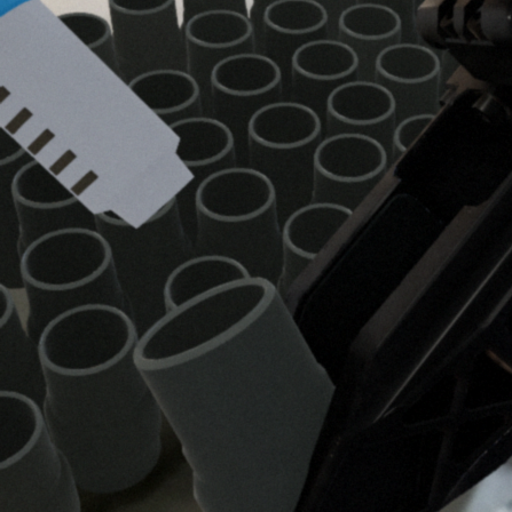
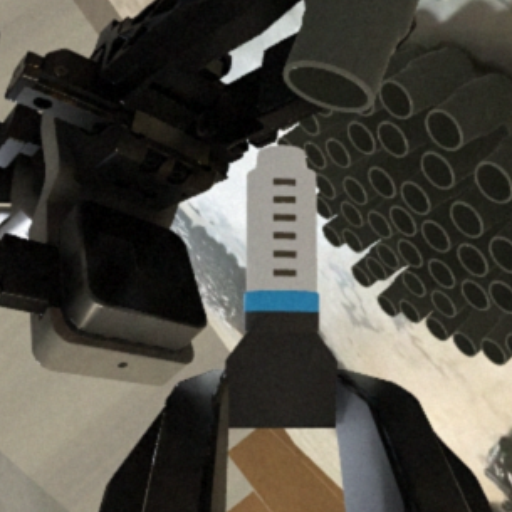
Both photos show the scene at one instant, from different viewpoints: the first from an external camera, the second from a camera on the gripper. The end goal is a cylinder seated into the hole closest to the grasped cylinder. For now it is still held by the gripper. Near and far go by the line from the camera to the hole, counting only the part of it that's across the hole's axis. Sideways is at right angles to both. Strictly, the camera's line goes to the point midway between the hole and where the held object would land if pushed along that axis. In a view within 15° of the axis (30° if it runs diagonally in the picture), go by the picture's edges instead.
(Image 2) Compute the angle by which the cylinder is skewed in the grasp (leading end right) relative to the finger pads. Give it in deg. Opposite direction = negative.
0
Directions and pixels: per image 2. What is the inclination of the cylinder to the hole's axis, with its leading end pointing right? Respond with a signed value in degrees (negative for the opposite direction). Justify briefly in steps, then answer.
Leading end at [281, 153]
50 mm back along its center line: [281, 388]
If it were straight, that would be at [202, 374]
The difference has a component of 78.8 px right
At about 4.78 px/mm, that's 78.8 / 4.78 = 16.5 mm
Its back end leans asin(16.5 / 50) = 19° that way, so its leading end points left
Answer: -19
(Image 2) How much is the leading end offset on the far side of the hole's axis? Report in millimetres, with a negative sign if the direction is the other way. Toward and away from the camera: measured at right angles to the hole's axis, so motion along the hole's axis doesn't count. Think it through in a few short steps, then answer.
Image 2: leading end at [281, 153], hole at [327, 89]
Image 1: leading end at [165, 202], hole at [203, 317]
Let g be the gap along the axis, d the offset away from image 2's camera, and s the offset to the right in image 2
s ≈ -4.5 mm
In image 2 it looks 16.2 mm out along the axis: 0.89 g + 0.45 d + 0.01 s = 16.2
In image 1 it looks 3.3 mm across the axis (right is positive): 0.71 d - 0.7 s = 3.3
Solving: g = 18.1 mm, d = 0.2 mm
Answer: 0.2
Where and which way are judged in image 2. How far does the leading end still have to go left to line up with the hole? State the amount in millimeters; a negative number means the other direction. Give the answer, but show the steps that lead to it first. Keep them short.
Leading end at [281, 153], hole at [327, 89]
Gap along the axis ≈ 18.1 mm
Pushed straight in, it lands at [307, 83]
Its miss has a component of 20.5 px left
Scale that way ≈ 4.59 px/mm
Offset = 20.5 / 4.59 = 4.5 mm
Answer: -4.5
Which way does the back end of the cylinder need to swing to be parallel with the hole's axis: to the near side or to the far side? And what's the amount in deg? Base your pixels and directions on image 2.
Far side, 2 degrees
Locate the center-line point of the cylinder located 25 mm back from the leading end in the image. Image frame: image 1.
[22, 64]
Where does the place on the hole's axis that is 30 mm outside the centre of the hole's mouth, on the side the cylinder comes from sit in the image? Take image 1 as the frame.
[94, 134]
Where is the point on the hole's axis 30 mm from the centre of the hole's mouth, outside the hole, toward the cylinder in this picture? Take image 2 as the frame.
[283, 210]
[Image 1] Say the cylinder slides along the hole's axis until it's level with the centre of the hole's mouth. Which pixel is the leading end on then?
[228, 311]
